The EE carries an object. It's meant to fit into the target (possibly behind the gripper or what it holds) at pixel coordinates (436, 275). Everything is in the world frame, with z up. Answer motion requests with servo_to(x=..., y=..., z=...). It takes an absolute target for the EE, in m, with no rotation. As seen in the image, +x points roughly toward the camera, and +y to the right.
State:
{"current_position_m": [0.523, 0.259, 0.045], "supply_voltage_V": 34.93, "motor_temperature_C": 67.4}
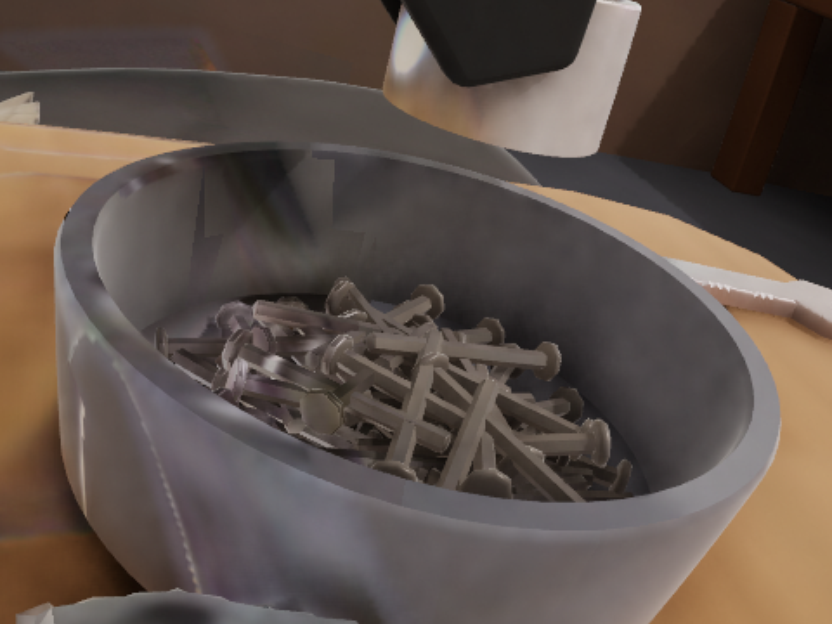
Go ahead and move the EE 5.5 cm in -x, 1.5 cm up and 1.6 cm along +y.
servo_to(x=0.468, y=0.275, z=0.060)
